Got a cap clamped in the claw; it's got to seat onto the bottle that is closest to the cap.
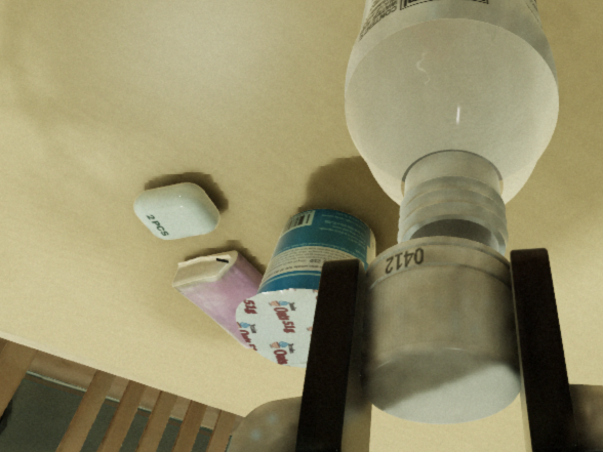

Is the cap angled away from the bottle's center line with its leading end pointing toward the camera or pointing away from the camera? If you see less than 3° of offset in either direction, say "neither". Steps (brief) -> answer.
If it were straight, the cap would be seen about 54° from end-on
It's seen about 54° from end-on
Its tail end leans 54 - 54 = 0°
Final answer: neither
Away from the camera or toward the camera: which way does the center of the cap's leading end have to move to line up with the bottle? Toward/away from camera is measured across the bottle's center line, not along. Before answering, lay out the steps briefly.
Leading end at [440, 285], bottle at [452, 249]
Gap along the axis ≈ 15.2 mm
Pushed straight on, it lands at [440, 231]
Its miss has a component of 18.8 px toward the camera
Scale that way ≈ 2.78 px/mm
Offset = 18.8 / 2.78 = 6.8 mm
Final answer: away
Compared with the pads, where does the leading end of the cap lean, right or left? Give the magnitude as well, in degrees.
0°
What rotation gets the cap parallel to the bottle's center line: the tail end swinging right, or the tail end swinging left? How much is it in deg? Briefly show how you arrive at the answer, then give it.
Leading end at [440, 285]
20 mm back along its center line: [440, 374]
If it were straight, that would be at [439, 374]
The difference has a component of 0.8 px right
At about 5.38 px/mm, that's 0.8 / 5.38 = 0.1 mm
Its tail end leans asin(0.1 / 20) = 0° that way
Final answer: 0°
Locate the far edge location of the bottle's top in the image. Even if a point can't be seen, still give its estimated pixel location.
[452, 281]
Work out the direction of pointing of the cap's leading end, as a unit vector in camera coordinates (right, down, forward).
[0.02, -0.68, 0.73]
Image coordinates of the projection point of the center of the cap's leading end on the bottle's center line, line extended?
[453, 303]
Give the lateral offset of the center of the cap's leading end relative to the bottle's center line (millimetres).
7.3
